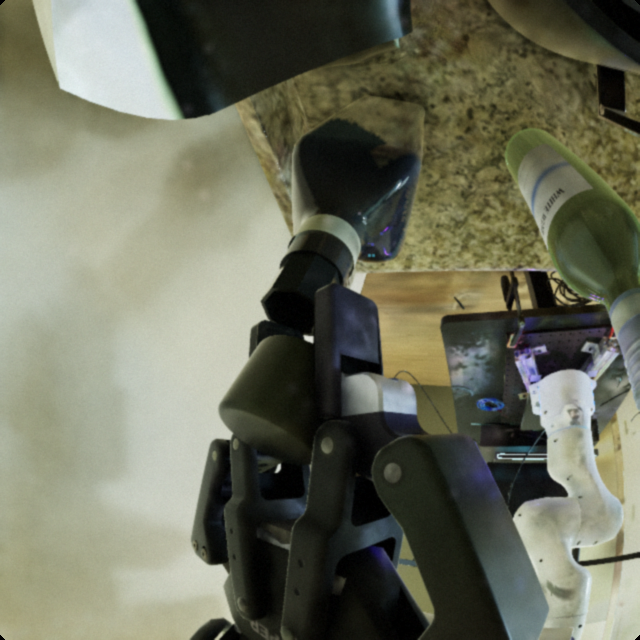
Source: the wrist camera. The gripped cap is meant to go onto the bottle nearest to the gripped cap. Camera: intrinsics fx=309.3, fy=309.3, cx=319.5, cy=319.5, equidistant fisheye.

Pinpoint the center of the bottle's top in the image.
(292,313)
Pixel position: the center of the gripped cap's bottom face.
(301,371)
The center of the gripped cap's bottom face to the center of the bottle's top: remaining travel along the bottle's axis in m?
0.0239 m
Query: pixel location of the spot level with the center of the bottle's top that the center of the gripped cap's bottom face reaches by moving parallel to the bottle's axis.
(323,317)
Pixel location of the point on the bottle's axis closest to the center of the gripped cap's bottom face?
(267,364)
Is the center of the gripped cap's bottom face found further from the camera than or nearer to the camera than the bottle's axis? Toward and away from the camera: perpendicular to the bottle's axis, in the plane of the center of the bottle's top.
Nearer
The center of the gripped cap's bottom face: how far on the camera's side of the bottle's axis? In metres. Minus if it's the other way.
0.0057
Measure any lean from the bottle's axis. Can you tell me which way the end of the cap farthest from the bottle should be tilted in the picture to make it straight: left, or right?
Right
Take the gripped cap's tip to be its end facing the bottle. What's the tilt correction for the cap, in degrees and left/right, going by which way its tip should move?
5° left
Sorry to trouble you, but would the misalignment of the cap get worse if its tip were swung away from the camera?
Yes
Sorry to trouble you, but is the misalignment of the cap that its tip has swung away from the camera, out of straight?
Yes
